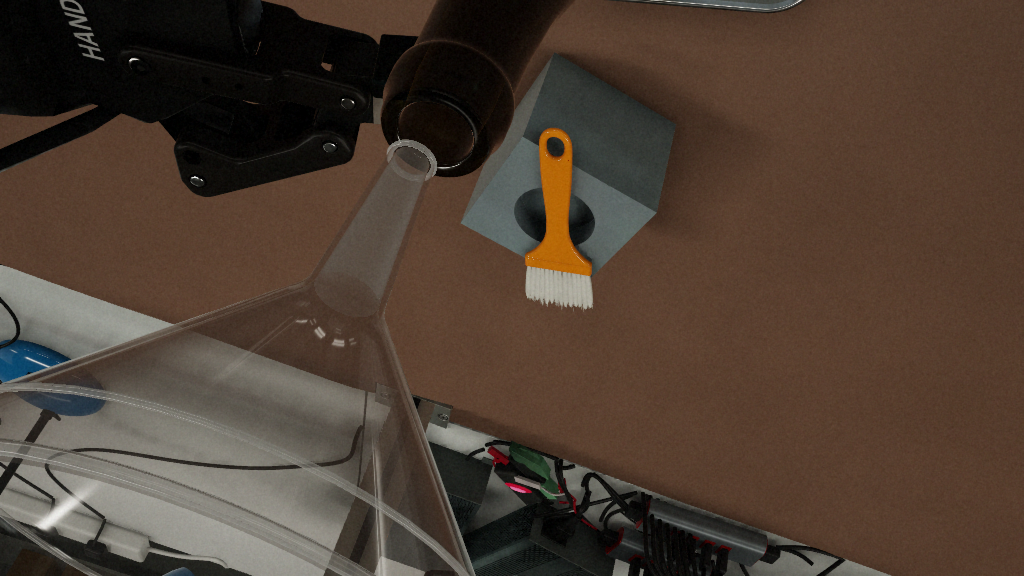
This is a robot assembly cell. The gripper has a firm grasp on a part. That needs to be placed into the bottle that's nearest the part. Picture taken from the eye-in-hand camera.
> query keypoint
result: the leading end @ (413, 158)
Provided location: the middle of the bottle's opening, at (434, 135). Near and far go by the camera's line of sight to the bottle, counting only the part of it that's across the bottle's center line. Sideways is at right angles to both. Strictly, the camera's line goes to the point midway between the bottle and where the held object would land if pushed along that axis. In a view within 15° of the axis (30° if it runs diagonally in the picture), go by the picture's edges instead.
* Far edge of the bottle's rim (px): (422, 160)
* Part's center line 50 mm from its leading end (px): (332, 321)
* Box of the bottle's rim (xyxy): [395, 102, 473, 166]
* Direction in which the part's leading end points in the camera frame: [0.26, -0.74, 0.62]
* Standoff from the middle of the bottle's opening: 14.3 mm
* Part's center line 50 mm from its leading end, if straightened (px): (334, 323)
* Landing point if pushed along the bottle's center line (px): (431, 119)
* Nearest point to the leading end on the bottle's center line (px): (416, 174)

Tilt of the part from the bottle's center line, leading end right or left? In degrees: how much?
Right, 1°

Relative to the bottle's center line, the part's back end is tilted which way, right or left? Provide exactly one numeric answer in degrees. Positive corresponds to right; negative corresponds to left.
-1

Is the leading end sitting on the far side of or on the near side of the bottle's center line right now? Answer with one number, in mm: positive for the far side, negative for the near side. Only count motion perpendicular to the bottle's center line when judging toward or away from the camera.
-4.4

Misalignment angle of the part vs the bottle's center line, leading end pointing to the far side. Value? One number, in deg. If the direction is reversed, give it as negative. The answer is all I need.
0
